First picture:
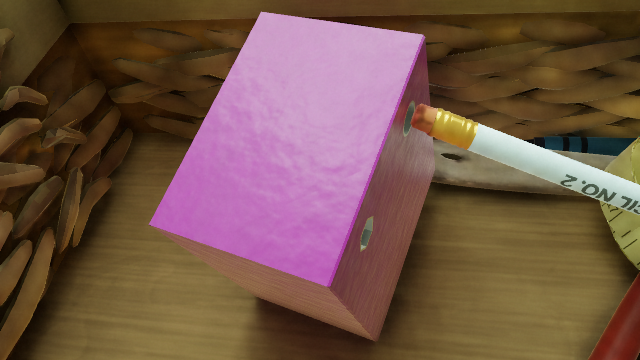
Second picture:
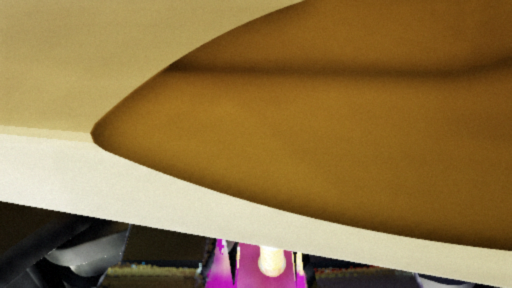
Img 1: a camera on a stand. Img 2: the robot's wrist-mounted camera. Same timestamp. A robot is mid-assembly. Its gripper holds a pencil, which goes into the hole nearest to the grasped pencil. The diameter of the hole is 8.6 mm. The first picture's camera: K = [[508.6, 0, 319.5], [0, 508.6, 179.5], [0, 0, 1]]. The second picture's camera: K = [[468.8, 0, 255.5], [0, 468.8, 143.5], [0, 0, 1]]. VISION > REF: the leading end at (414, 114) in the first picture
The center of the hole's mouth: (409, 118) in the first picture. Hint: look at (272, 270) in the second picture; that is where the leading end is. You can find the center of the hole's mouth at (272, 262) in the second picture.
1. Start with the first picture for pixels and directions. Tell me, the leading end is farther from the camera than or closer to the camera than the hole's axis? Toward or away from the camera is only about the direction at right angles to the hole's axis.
closer

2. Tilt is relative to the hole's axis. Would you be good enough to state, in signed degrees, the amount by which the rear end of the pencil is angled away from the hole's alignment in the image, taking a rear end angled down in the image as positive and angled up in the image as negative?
+9°

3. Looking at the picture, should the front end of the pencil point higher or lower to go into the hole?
lower

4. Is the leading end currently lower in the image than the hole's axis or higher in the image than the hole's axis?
higher

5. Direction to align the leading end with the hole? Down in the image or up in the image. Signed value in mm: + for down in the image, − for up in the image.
1

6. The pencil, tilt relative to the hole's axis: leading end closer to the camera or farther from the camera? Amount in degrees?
closer, 20°

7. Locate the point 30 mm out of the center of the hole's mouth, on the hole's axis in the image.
(526, 142)

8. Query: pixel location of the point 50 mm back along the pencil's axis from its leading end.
(592, 182)

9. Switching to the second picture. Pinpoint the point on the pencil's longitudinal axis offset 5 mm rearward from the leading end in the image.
(272, 261)

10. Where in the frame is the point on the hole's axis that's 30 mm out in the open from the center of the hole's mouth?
(272, 237)

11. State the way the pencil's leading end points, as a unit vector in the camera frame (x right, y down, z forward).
[0.05, 0.76, 0.65]

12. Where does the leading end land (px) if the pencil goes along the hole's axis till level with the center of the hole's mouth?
(272, 271)

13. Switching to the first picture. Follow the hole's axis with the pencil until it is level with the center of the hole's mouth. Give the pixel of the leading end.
(408, 113)
